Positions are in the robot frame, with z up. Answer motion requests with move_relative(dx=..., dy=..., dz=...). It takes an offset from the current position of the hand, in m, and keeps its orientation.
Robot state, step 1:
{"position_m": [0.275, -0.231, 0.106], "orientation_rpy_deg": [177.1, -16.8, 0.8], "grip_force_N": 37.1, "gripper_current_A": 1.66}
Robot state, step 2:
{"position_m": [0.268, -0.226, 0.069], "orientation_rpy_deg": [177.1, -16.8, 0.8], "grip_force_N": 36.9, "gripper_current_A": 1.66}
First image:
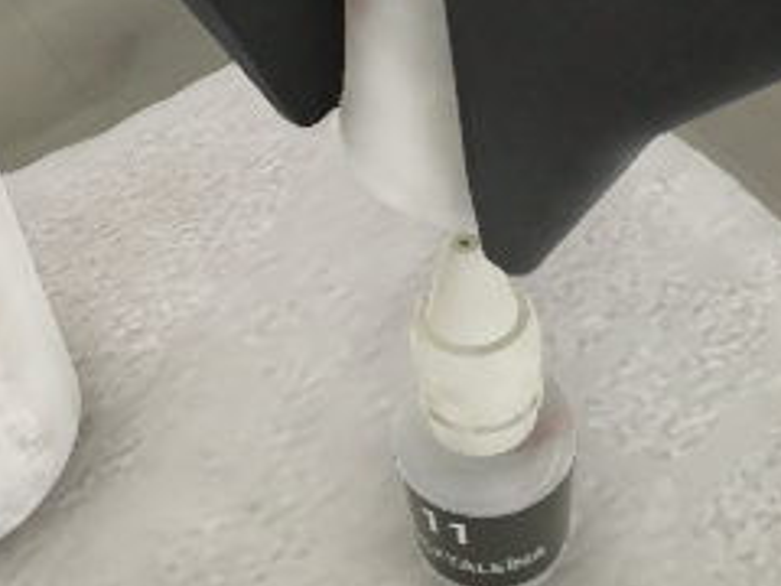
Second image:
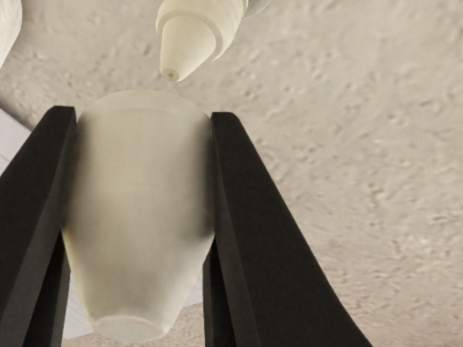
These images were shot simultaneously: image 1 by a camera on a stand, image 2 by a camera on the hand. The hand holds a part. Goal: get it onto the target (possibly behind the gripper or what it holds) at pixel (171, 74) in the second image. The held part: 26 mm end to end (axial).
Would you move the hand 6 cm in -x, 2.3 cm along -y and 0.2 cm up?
move_relative(dx=-0.060, dy=-0.023, dz=0.002)
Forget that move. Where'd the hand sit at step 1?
[0.275, -0.231, 0.106]
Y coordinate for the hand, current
-0.226 m
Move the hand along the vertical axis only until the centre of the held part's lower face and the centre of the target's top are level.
move_relative(dx=0.000, dy=0.000, dz=-0.012)
